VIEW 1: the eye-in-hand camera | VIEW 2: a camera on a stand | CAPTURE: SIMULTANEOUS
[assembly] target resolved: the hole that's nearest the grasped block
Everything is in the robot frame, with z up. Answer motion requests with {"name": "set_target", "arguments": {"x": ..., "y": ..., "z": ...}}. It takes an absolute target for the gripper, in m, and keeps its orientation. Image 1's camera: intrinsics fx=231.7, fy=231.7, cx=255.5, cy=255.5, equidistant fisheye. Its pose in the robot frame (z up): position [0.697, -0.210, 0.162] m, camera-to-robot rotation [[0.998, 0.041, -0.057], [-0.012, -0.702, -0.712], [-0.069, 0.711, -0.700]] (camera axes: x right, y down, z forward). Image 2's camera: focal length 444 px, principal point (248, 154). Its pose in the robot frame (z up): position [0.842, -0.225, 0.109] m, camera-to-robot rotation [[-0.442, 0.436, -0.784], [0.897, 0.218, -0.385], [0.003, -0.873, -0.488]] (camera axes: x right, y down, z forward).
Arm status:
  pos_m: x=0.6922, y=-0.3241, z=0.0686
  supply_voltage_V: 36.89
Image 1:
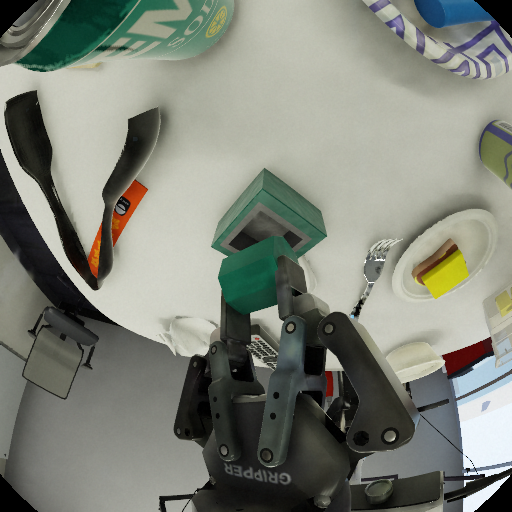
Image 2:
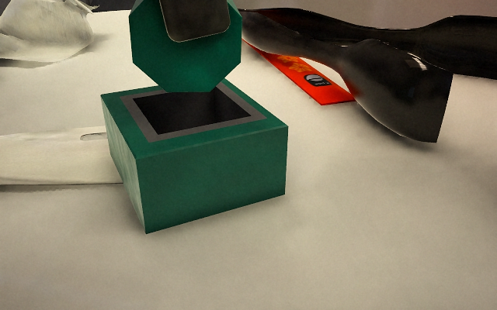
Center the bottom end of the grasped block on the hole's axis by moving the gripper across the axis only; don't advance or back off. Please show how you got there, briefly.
Now at x=0.6922, y=-0.3241, z=0.0686
Move by x=-0.0004, y=-0.0004, z=0.0000
x: 0.6922 - 0.0004 = 0.6918
y: -0.3241 - 0.0004 = -0.3245
z: 0.0686 + 0.0000 = 0.0686
Answer: {"name": "set_target", "arguments": {"x": 0.6918, "y": -0.3245, "z": 0.0686}}
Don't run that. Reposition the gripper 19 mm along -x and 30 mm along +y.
{"name": "set_target", "arguments": {"x": 0.6732, "y": -0.2941, "z": 0.0686}}
